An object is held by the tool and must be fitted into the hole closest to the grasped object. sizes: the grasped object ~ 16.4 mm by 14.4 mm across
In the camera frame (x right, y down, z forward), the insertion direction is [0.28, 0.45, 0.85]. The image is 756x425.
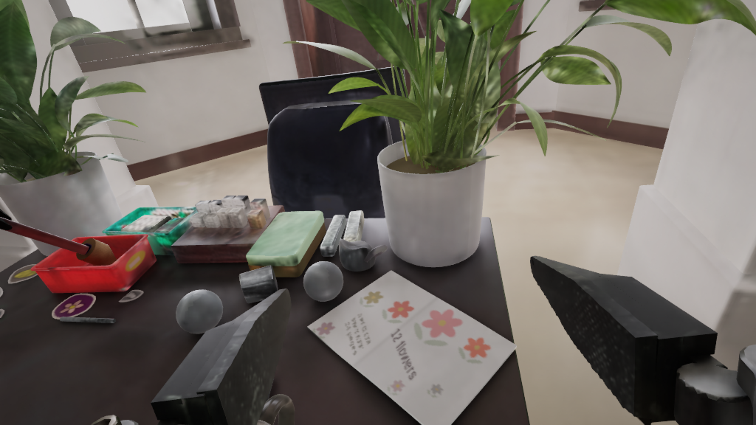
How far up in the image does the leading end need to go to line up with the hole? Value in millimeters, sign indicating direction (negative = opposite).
+2.5
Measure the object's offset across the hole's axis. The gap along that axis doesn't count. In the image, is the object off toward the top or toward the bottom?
Bottom
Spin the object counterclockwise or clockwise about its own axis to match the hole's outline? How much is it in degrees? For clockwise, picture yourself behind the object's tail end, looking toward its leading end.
Unclear from this view: probably between 15° clockwise and 22° counterclockwise. A closer look or another angle would help.
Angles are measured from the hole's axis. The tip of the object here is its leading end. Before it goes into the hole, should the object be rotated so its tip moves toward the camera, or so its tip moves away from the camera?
It should be rotated so its tip moves away from the camera.
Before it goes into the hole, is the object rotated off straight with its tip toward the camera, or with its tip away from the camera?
It's rotated with its tip toward the camera.
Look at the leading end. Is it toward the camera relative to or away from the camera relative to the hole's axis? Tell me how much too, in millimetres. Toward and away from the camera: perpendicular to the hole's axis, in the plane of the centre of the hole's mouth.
Can't tell exactly from this view: probably between 9.0 mm toward and 3.0 mm away. A closer look or another angle would help.
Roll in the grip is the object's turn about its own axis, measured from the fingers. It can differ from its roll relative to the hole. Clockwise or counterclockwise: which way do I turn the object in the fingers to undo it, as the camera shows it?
clockwise
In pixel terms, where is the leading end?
(84, 250)
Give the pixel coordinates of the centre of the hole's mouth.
(85, 248)
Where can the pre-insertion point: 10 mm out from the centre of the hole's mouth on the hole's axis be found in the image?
(80, 246)
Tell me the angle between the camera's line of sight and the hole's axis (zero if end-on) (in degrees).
58°
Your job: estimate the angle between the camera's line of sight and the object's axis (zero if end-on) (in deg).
64°
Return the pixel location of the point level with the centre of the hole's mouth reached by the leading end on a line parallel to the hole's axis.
(86, 250)
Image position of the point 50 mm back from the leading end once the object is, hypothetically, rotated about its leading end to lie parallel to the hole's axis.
(53, 238)
